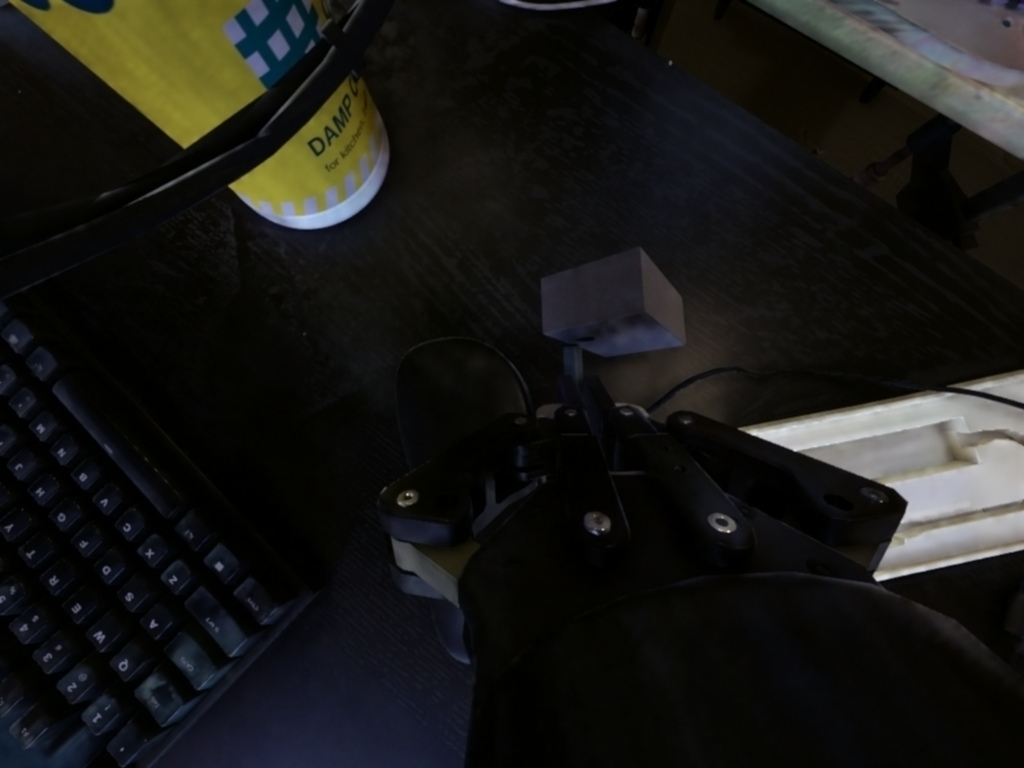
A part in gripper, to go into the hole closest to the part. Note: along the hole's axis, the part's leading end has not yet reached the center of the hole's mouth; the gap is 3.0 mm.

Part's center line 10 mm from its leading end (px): (573, 363)
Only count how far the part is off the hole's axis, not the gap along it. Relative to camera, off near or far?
Near
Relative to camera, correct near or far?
Far
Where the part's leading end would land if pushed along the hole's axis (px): (571, 338)
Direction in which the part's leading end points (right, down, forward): [-0.03, -0.99, 0.11]
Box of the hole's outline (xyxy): [575, 336, 595, 341]
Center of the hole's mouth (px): (585, 339)
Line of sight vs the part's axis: 78 degrees
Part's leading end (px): (572, 344)
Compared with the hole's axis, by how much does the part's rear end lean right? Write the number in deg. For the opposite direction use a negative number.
0
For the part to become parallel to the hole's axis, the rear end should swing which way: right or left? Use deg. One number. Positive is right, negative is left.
0
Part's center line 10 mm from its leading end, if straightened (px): (572, 363)
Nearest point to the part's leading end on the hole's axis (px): (585, 345)
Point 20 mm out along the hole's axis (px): (587, 377)
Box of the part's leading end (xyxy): [563, 342, 580, 346]
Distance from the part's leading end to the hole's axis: 8 mm
